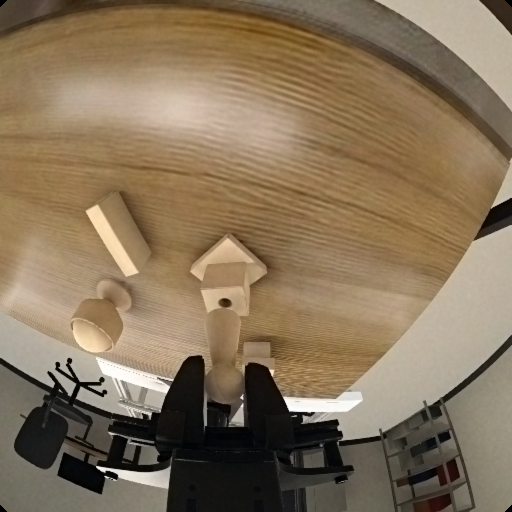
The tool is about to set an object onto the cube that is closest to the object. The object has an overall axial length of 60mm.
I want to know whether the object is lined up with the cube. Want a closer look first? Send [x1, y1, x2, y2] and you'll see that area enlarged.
[120, 250, 320, 450]
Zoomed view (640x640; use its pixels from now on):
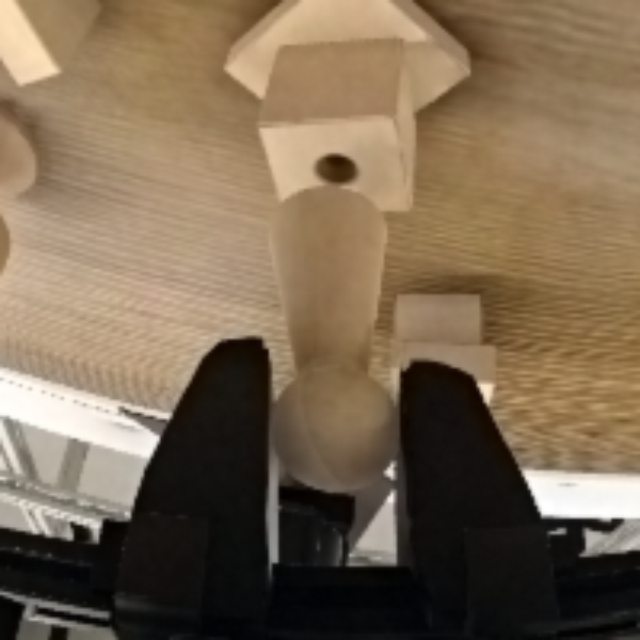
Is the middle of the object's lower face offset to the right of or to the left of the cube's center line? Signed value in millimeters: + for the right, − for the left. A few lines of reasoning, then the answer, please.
Leading end at (327, 232), cube at (336, 170)
Gap along the axis ≈ 18.5 mm
Pushed straight on, it lands at (336, 169)
Its miss has a component of 0.2 px to the left
Scale that way ≈ 4.51 px/mm
Offset = 0.2 / 4.51 = 0.0 mm
Final answer: 0.0
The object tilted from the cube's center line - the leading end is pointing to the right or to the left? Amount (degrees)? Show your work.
Leading end at (327, 232)
50 mm back along its center line: (335, 428)
If it were straight, that would be at (298, 454)
The difference has a component of 33.2 px to the right
At about 6.27 px/mm, that's 33.2 / 6.27 = 5.3 mm
Its tail end leans asin(5.3 / 50) = 6° that way, so its leading end points to the left
Final answer: left, 6°
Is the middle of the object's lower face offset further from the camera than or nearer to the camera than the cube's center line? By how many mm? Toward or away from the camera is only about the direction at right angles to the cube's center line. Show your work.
Leading end at (327, 232), cube at (336, 170)
Gap along the axis ≈ 18.5 mm
Pushed straight on, it lands at (336, 169)
Its miss has a component of 1.1 px nearer to the camera
Scale that way ≈ 3.16 px/mm
Offset = 1.1 / 3.16 = 0.3 mm
Final answer: nearer, 0.3 mm
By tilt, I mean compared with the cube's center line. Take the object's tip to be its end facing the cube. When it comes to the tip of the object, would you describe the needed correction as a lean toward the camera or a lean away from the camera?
Toward
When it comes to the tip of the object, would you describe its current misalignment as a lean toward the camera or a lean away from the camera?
Away
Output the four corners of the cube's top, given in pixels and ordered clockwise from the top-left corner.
(253, 124), (397, 116), (413, 211), (283, 217)
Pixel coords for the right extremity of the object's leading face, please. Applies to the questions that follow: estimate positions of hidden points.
(386, 236)
